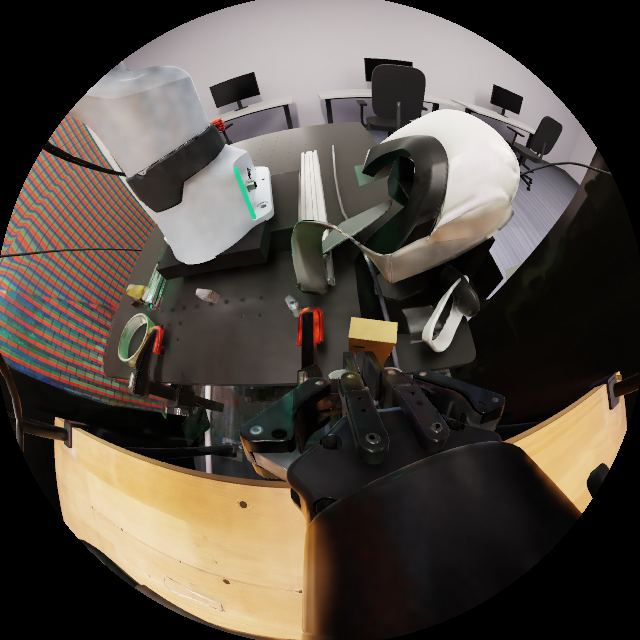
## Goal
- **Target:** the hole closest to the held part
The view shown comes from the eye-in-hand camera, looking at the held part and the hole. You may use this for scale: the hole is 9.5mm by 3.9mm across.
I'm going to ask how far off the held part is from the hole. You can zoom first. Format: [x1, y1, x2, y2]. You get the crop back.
[310, 320, 410, 420]
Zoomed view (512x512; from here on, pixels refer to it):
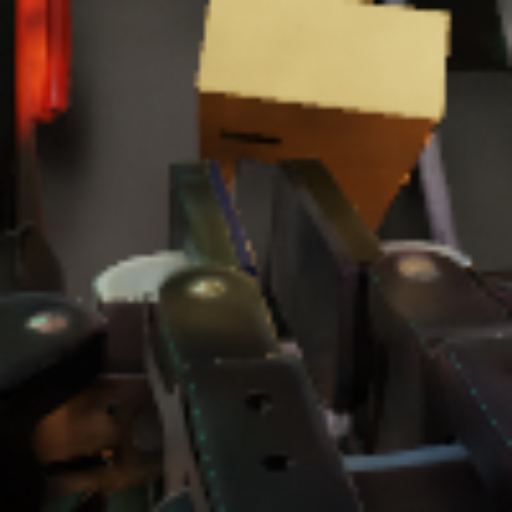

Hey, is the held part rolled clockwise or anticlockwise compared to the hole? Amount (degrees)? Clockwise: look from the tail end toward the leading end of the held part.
Hard to tell from this view: somewhere between 39° clockwise and 8° anticlockwise. I'd look again from closer, or from another side.

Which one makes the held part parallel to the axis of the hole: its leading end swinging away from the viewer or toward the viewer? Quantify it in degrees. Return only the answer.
Away, 13°

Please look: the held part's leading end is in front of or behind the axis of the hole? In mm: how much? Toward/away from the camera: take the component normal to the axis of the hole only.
Can't tell exactly from this view: somewhere between 4.0 mm in front and 7.0 mm behind. I'd look again from closer, or from another side.
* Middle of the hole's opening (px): [250, 138]
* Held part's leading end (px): [262, 161]
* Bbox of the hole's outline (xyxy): [220, 131, 280, 145]
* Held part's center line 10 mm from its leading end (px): [250, 224]
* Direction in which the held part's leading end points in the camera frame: [0.20, -0.96, 0.18]
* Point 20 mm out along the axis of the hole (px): [233, 260]
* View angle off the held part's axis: 85°
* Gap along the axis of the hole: 4.2 mm
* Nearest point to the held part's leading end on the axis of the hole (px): [247, 163]
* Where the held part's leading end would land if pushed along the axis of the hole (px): [265, 136]
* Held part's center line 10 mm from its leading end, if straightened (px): [253, 223]
